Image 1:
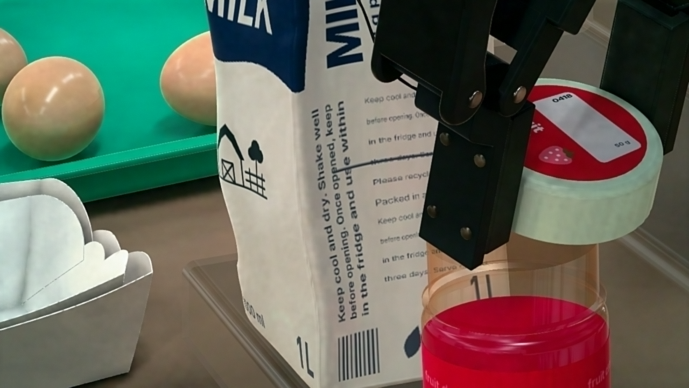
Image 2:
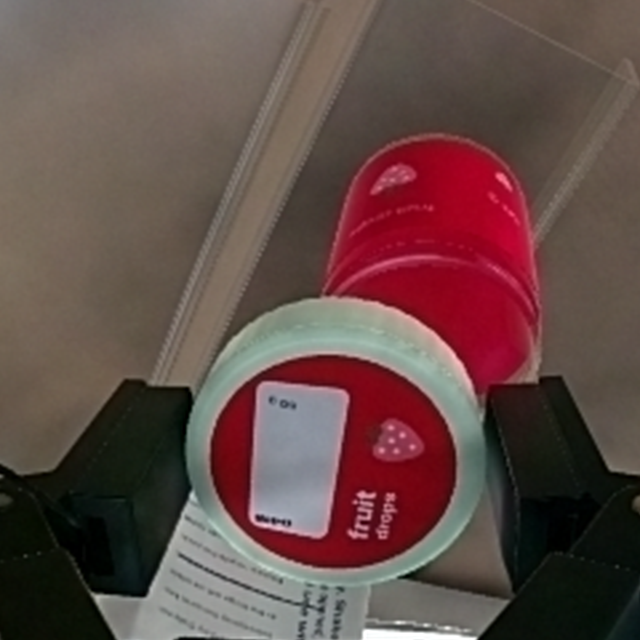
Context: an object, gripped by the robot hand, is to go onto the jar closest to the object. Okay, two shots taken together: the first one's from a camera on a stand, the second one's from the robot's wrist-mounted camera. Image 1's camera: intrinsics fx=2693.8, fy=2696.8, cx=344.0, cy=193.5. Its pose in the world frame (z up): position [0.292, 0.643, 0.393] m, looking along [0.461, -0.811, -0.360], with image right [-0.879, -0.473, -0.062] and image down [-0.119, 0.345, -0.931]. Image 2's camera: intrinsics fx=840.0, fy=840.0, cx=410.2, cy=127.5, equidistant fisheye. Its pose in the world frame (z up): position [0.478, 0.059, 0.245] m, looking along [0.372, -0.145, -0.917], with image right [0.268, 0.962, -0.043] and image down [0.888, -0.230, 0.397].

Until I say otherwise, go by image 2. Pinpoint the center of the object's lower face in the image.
(339, 428)
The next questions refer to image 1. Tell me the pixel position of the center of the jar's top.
(512, 237)
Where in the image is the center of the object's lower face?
(554, 184)
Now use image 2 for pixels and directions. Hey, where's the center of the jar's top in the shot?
(424, 402)
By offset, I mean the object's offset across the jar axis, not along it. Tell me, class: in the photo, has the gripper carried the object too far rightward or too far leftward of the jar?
It has carried it too far leftward.
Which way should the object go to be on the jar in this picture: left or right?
right
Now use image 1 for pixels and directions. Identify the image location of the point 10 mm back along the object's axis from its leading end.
(560, 155)
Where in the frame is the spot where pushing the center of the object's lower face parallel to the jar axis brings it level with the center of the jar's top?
(555, 220)
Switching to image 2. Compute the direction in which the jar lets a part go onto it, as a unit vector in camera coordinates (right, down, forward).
[0.04, -0.40, 0.92]
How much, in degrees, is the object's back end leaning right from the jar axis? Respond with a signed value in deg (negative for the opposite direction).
2
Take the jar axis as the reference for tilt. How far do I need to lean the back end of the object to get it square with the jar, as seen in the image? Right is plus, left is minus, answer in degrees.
-2°
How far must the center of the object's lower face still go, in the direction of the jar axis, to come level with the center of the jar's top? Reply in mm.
10.9 mm
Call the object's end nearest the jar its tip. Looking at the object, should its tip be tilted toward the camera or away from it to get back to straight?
toward
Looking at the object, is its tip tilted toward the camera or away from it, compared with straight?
away
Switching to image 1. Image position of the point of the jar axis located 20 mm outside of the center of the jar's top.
(509, 169)
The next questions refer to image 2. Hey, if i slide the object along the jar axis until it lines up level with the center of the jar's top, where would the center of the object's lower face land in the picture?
(345, 392)
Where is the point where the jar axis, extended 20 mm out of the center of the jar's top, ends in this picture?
(421, 471)
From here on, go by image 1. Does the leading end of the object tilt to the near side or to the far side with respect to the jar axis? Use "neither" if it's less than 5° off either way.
far side
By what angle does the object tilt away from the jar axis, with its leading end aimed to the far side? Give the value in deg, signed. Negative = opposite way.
15
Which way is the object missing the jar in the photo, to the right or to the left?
It's missing it to the right.
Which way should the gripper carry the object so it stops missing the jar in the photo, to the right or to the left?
It should carry it to the left.
